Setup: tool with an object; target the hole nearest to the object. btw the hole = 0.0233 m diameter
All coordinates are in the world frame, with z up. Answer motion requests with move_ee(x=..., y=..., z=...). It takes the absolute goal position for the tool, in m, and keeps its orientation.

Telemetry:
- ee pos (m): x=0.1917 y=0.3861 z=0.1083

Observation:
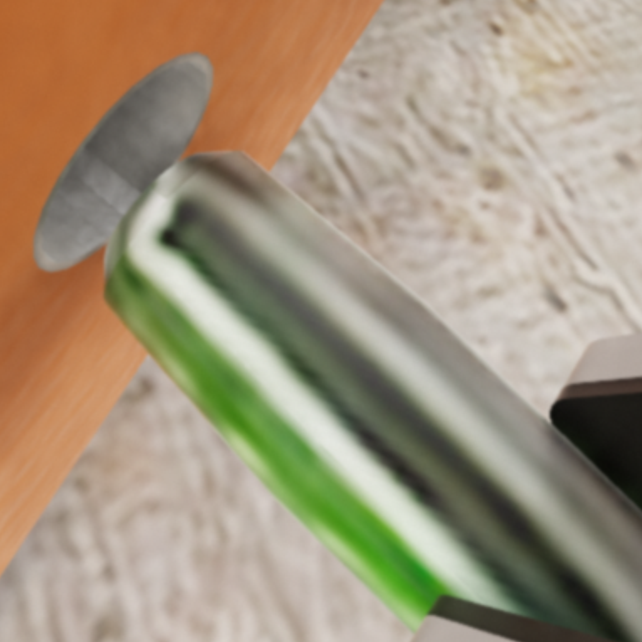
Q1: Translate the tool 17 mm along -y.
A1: move_ee(x=0.1917, y=0.3691, z=0.1083)
